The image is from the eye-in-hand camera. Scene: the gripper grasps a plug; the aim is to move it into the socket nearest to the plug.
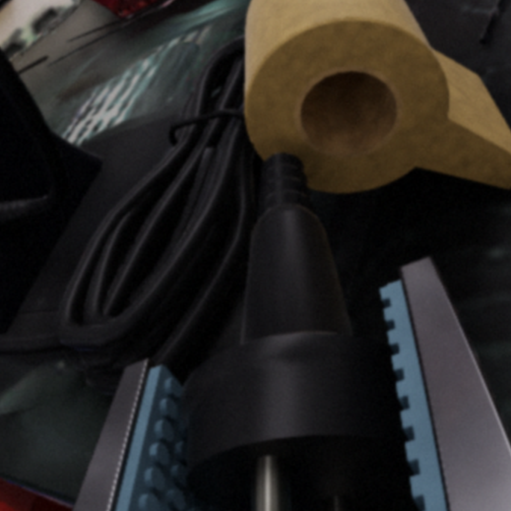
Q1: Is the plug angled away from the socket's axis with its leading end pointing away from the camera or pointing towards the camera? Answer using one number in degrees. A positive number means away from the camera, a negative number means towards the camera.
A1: -4
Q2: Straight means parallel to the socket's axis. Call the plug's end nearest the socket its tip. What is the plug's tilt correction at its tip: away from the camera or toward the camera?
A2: The tip needs 4° away from the camera.
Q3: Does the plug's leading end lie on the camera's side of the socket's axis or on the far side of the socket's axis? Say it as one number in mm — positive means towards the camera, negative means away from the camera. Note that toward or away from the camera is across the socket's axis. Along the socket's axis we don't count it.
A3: -6.7
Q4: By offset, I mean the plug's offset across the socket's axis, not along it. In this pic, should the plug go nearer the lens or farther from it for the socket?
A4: Nearer
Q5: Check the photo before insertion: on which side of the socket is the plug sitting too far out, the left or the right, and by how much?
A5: The left, 14.3 mm
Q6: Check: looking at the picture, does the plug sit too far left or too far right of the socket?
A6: Too far left
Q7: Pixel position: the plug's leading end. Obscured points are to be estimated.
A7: [281, 159]
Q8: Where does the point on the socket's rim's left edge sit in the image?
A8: [300, 120]
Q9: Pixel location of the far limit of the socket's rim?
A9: [353, 153]
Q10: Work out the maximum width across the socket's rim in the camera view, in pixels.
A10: 97 px
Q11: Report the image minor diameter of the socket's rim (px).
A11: 81 px
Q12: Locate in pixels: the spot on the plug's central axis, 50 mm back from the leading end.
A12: [299, 386]
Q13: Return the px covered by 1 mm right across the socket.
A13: 5.1
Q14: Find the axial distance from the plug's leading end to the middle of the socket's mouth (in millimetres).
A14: 2.7 mm
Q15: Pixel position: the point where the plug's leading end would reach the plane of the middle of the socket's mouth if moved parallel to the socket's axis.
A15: [281, 151]
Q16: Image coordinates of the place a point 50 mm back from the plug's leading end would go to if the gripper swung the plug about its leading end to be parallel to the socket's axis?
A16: [294, 373]
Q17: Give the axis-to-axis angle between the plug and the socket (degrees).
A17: 4 deg
